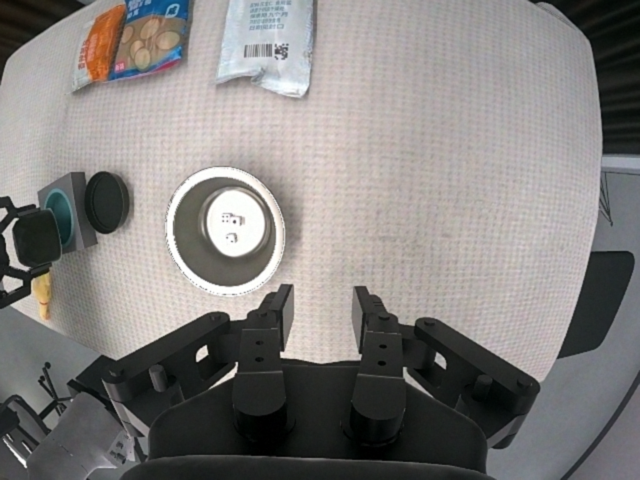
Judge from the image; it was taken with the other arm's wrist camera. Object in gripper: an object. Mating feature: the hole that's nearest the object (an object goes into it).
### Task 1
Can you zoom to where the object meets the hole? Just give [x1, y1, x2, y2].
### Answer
[0, 180, 140, 320]
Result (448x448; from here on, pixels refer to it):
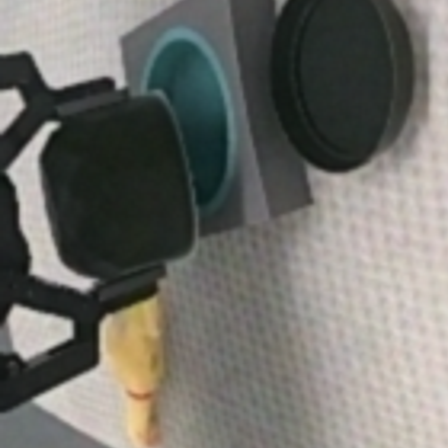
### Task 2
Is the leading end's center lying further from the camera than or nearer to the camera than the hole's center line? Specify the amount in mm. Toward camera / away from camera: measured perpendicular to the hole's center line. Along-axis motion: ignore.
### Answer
Hard to tell from this view: somewhere between 9.0 mm nearer and 4.0 mm further. A closer look or another angle would help.
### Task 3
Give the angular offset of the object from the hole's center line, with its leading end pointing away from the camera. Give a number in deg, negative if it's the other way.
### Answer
-19
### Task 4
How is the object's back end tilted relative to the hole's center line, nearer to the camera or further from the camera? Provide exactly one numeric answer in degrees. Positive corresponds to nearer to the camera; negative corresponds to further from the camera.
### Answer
-19
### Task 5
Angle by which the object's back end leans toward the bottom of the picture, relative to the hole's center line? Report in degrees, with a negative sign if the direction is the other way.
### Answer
0
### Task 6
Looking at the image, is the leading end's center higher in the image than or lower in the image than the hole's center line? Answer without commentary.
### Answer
Lower
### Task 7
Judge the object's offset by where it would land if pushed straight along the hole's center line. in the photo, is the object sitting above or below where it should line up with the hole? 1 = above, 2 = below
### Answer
2
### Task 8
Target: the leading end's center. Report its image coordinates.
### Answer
(172, 174)
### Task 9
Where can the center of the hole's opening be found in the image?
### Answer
(183, 124)
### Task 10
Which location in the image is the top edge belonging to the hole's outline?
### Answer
(173, 40)
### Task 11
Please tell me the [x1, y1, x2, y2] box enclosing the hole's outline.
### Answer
[144, 38, 228, 206]
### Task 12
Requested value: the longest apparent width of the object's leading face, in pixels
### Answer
170
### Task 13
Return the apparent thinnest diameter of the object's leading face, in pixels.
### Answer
34
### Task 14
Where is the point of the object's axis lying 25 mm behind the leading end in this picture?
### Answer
(126, 187)
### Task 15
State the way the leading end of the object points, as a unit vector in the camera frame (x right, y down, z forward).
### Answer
[0.35, -0.24, 0.90]
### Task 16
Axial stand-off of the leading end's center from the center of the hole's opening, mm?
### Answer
14.7 mm
